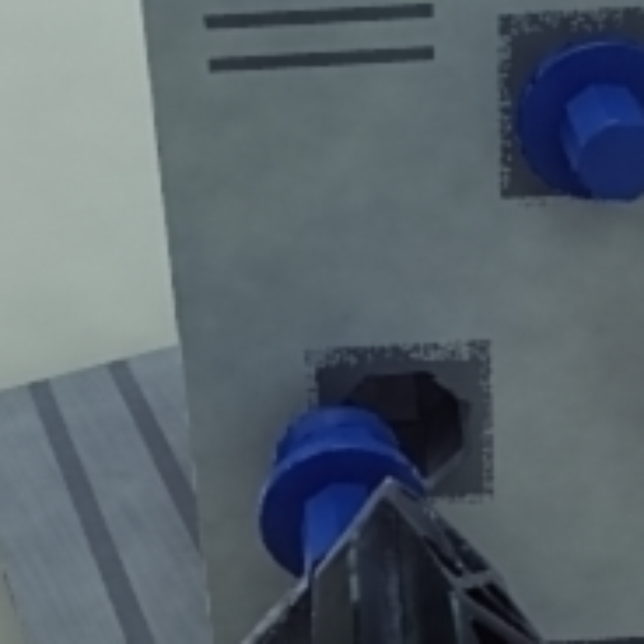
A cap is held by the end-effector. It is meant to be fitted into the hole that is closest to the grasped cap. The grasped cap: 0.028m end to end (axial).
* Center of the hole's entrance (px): (401, 430)

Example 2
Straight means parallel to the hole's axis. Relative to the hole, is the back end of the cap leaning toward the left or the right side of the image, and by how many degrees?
Toward the right side, 4 degrees

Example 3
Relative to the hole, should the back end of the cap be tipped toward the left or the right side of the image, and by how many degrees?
Toward the left side, 4 degrees

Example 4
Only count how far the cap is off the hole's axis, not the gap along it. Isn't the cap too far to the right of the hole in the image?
No
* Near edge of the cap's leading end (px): (332, 400)
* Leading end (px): (335, 450)
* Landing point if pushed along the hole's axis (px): (335, 430)
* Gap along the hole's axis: 4.9 mm
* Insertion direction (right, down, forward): [-0.02, -0.37, 0.93]
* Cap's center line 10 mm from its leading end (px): (340, 493)
